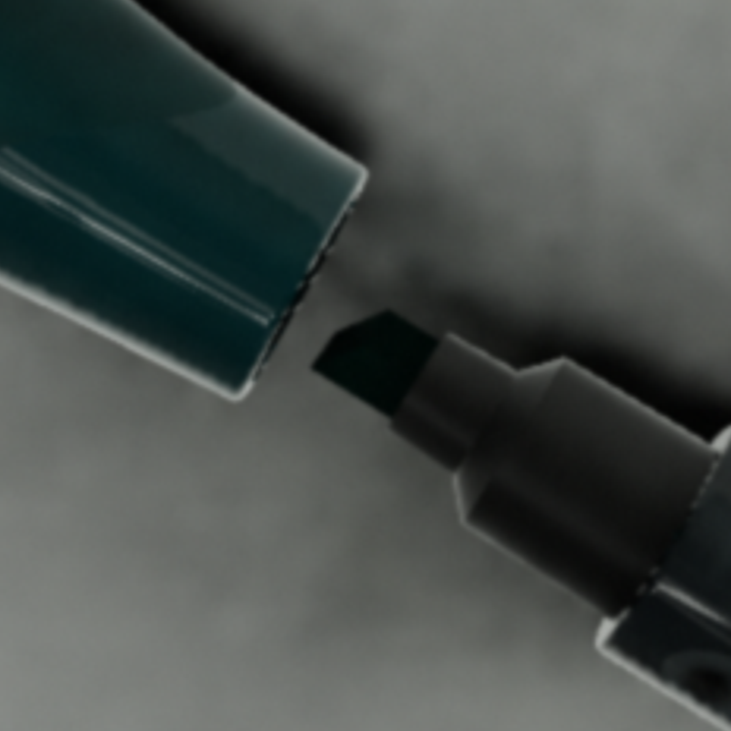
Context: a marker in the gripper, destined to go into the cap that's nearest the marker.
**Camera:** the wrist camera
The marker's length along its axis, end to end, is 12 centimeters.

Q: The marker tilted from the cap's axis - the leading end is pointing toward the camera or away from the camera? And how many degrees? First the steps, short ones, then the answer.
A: If it were straight, the marker would be seen about 89° from end-on
It's seen about 86° from end-on
Its rear end leans 89 - 86 = 3° toward the camera, so its leading end points away from the camera
Answer: Away, 3°
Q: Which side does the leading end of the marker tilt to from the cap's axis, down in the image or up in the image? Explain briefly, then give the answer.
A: Leading end at (329, 336)
20 mm back along its center line: (601, 505)
If it were straight, that would be at (607, 491)
The difference has a component of 15.4 px down in the image
At about 15.98 px/mm, that's 15.4 / 15.98 = 1.0 mm
Its rear end leans asin(1.0 / 20) = 3° that way, so its leading end points up in the image
Answer: Up
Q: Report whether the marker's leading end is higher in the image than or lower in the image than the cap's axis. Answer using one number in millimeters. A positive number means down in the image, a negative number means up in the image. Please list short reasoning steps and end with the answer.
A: Leading end at (329, 336), cap at (304, 287)
Gap along the axis ≈ 2.8 mm
Pushed straight in, it lands at (290, 314)
Its miss has a component of 31.0 px down in the image
Scale that way ≈ 16.18 px/mm
Offset = 31.0 / 16.18 = 1.9 mm
Answer: 1.9
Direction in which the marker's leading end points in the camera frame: [-0.85, -0.53, 0.01]
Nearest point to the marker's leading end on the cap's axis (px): (344, 308)
